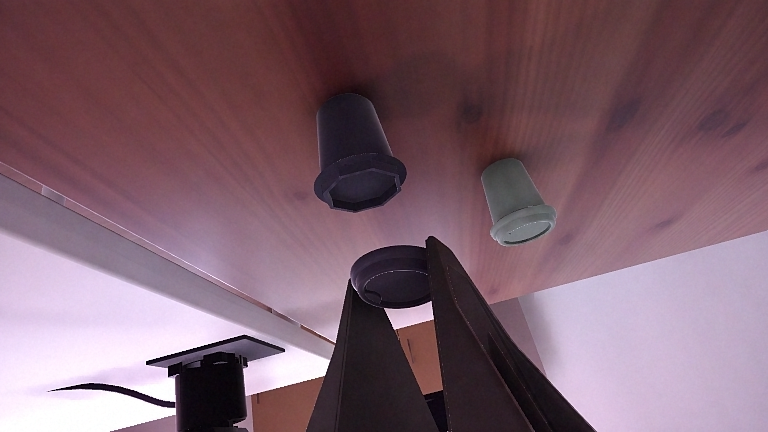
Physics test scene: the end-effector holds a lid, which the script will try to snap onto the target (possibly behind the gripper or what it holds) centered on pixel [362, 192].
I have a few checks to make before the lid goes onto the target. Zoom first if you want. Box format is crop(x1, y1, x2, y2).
crop(230, 120, 460, 350)
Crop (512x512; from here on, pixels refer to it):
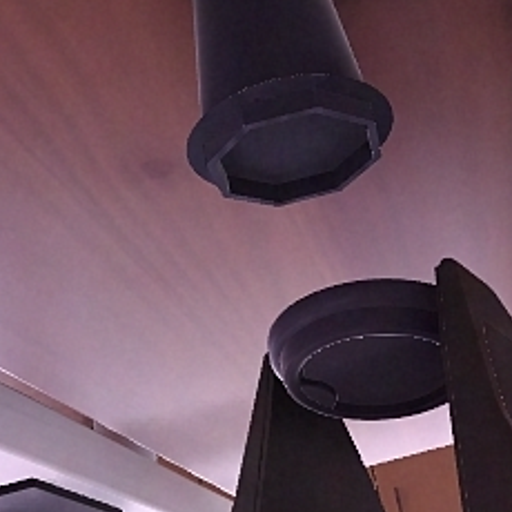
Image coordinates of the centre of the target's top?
(295, 161)
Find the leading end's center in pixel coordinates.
(376, 339)
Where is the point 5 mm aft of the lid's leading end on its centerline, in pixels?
(378, 366)
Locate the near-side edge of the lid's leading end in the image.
(367, 278)
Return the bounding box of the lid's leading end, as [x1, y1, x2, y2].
[267, 277, 485, 391]
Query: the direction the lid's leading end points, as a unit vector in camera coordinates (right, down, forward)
[-0.04, -0.78, 0.62]
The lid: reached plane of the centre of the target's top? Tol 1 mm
No
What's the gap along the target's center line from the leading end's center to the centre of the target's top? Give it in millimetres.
29.5 mm
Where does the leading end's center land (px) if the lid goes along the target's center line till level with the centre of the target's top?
(338, 187)
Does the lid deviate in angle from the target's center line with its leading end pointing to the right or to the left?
Right
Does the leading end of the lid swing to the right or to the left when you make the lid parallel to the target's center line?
Left
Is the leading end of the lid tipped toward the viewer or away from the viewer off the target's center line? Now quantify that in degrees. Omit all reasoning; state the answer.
Away, 12 degrees
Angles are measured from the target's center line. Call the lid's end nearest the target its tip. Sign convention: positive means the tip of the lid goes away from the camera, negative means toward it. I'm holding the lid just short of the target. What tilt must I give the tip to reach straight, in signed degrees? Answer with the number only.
-12
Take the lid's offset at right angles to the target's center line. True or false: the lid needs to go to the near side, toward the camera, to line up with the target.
True
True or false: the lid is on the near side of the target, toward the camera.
False
